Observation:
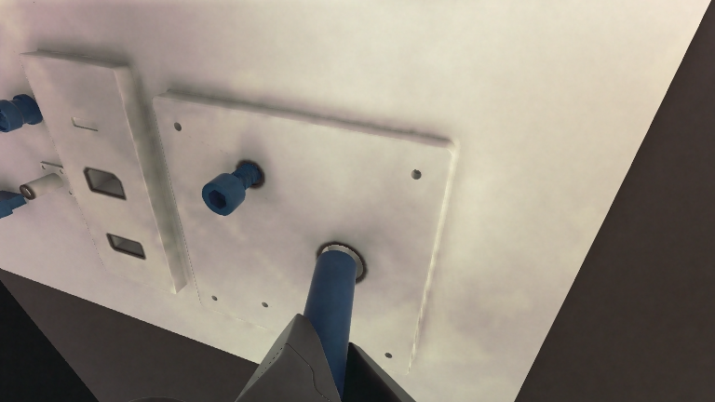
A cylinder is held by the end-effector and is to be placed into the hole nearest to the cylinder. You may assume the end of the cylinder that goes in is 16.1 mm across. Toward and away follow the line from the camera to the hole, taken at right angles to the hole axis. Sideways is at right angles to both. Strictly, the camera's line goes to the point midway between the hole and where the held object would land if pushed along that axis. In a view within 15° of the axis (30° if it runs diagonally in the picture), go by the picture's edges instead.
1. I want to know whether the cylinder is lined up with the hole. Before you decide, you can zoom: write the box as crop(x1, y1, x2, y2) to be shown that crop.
crop(250, 190, 440, 380)
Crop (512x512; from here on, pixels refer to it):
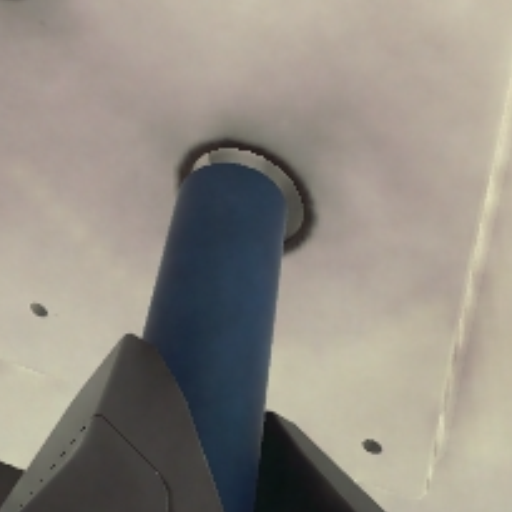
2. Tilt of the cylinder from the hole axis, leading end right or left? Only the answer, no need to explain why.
Left
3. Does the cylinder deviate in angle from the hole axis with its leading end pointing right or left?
Left
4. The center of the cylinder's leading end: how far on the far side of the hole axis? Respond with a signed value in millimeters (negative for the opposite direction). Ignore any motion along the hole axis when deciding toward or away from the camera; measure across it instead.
-4.4
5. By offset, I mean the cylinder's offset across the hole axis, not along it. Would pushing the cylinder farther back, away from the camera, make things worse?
No
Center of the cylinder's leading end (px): (232, 203)
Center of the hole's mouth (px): (244, 200)
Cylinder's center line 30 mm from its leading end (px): (198, 388)
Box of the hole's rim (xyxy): [187, 149, 302, 248]
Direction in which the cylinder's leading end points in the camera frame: [0.08, -0.56, 0.83]
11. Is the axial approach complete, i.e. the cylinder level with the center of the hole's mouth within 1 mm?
No
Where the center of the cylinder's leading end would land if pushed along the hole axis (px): (248, 177)
